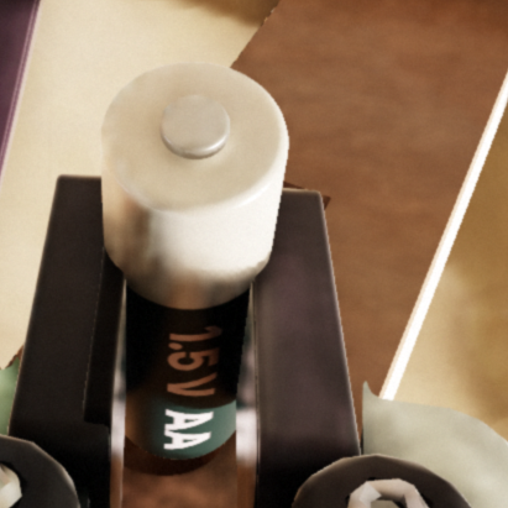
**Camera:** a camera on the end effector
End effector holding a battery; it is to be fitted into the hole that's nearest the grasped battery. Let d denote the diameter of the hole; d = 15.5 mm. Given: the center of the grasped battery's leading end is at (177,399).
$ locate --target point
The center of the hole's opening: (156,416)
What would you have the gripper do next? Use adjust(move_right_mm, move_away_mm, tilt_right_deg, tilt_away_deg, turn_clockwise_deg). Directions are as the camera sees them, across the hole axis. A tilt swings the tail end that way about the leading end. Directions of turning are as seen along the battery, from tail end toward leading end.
adjust(-1.8, -0.1, 2, 19, 0)
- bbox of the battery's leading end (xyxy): [109, 338, 244, 464]
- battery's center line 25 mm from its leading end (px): (184,285)
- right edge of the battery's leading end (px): (243,409)
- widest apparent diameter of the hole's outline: 146 px
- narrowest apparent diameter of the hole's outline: 111 px
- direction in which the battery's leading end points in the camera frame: [0.02, 0.59, 0.81]
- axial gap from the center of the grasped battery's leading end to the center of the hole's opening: 3 mm
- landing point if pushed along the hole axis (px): (173,418)
